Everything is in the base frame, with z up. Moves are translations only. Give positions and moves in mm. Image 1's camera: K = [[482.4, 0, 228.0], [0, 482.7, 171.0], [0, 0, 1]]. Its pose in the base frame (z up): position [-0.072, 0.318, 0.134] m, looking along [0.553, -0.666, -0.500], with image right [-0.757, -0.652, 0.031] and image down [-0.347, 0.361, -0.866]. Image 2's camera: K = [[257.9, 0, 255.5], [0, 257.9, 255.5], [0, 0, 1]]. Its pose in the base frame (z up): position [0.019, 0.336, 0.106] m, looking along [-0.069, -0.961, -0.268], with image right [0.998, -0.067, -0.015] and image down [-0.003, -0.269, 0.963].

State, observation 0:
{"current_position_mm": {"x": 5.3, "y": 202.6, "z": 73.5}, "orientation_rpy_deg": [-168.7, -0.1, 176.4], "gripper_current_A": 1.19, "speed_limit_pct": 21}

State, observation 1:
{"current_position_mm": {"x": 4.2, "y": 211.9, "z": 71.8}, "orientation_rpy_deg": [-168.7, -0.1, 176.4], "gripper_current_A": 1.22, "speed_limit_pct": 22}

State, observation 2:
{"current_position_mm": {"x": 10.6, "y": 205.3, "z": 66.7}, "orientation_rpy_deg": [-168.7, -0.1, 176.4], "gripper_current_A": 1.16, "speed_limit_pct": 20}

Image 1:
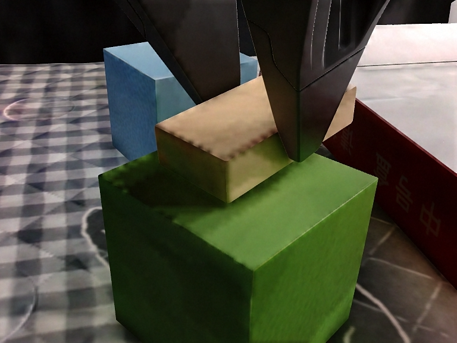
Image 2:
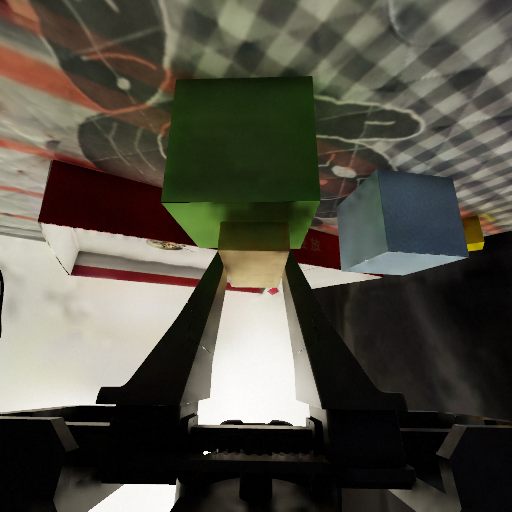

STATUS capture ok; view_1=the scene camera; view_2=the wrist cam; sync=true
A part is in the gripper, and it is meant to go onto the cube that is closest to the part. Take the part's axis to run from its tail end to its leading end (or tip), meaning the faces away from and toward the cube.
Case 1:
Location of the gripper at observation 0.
{"x": 5.3, "y": 202.6, "z": 73.5}
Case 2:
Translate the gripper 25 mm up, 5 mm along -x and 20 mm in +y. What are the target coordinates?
{"x": 5.6, "y": 225.3, "z": 91.7}
